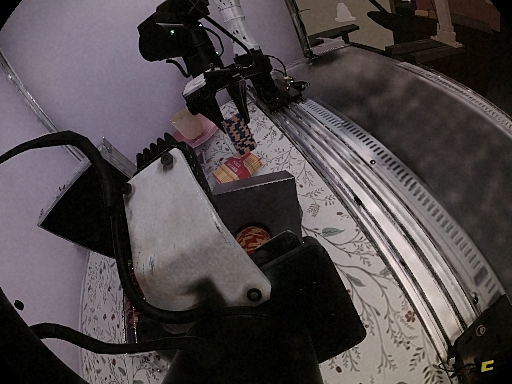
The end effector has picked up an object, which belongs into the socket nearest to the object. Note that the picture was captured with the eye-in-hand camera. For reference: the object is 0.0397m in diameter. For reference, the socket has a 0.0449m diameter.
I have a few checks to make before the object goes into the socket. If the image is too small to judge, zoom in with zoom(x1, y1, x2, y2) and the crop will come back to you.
zoom(200, 190, 300, 290)
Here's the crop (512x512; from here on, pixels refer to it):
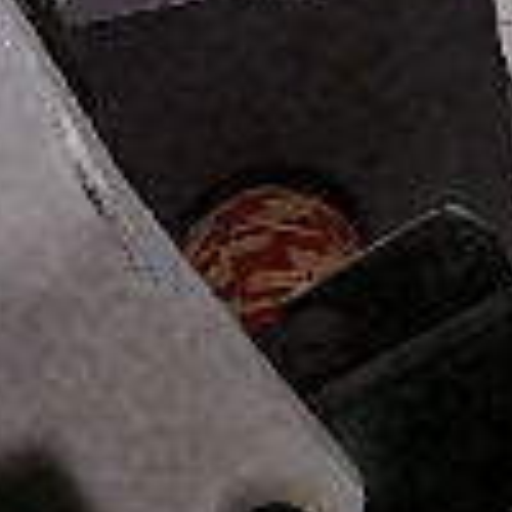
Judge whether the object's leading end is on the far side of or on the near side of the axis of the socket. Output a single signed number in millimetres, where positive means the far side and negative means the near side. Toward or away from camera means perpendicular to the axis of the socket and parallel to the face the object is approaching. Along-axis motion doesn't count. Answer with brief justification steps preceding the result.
Leading end at (272, 272), socket at (273, 258)
Gap along the axis ≈ 7.4 mm
Pushed straight in, it lands at (269, 256)
Its miss has a component of 2.6 px to the near side
Scale that way ≈ 3.95 px/mm
Offset = 2.6 / 3.95 = 0.7 mm
=> -0.7
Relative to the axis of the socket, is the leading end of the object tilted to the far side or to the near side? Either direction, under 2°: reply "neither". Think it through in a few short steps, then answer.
Leading end at (272, 272)
10 mm back along its center line: (274, 293)
If it were straight, that would be at (276, 297)
The difference has a component of 3.5 px to the near side
At about 4.13 px/mm, that's 3.5 / 4.13 = 0.8 mm
Its tail end leans asin(0.8 / 10) = 5° that way, so its leading end points to the far side
=> Far side
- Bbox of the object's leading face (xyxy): [178, 186, 364, 353]
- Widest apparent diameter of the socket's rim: 205 px
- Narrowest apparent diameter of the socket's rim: 176 px
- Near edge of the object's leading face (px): (257, 187)
